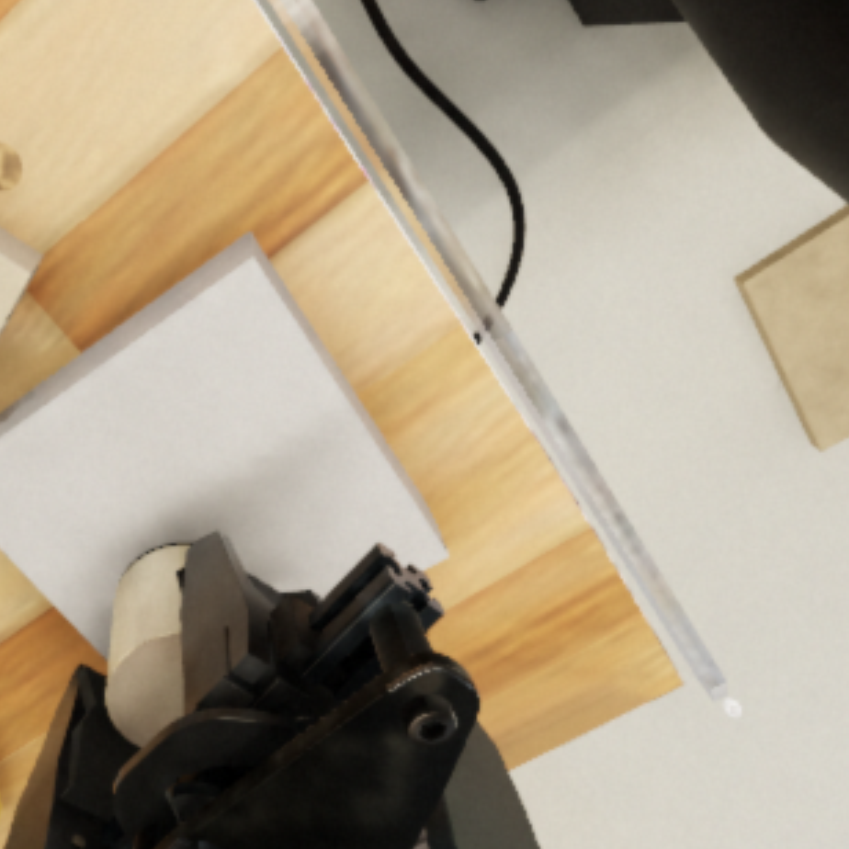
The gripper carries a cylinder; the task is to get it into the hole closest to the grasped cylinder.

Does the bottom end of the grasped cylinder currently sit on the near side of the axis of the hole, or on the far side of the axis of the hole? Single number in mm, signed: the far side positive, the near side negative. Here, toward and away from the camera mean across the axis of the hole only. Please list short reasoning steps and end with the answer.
Leading end at [185, 605], hole at [186, 603]
Gap along the axis ≈ 5.6 mm
Pushed straight in, it lands at [186, 591]
Its miss has a component of 12.3 px to the near side
Scale that way ≈ 3.93 px/mm
Offset = 12.3 / 3.93 = 3.1 mm
So: -3.1
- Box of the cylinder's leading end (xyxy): [114, 544, 256, 662]
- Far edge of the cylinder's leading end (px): [181, 662]
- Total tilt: 3 degrees
